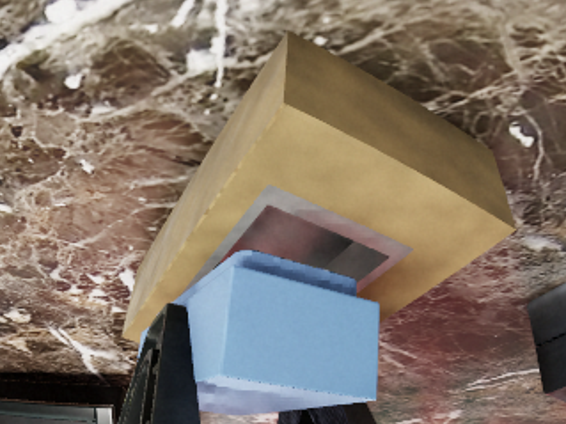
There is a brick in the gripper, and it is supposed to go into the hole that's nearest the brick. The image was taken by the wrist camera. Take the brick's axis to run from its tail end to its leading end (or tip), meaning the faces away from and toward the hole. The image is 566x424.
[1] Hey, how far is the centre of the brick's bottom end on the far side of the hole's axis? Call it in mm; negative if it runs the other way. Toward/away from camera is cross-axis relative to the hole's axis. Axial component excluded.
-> -18
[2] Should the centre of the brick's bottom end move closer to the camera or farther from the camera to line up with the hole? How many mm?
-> farther, 18 mm
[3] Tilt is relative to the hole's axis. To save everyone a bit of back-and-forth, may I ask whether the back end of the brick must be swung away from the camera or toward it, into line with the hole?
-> Toward
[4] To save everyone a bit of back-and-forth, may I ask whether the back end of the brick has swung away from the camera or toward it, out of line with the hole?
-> Away
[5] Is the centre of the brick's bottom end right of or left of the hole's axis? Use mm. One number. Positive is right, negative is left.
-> -6
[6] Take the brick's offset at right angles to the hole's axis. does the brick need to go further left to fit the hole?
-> no
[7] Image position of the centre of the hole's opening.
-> x=265, y=295
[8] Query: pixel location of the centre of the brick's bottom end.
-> x=241, y=300
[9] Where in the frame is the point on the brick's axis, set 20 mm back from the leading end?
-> x=232, y=385
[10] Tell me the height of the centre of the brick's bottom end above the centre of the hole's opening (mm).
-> 13 mm
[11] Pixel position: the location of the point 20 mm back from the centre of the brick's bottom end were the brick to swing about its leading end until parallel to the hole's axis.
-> x=233, y=379
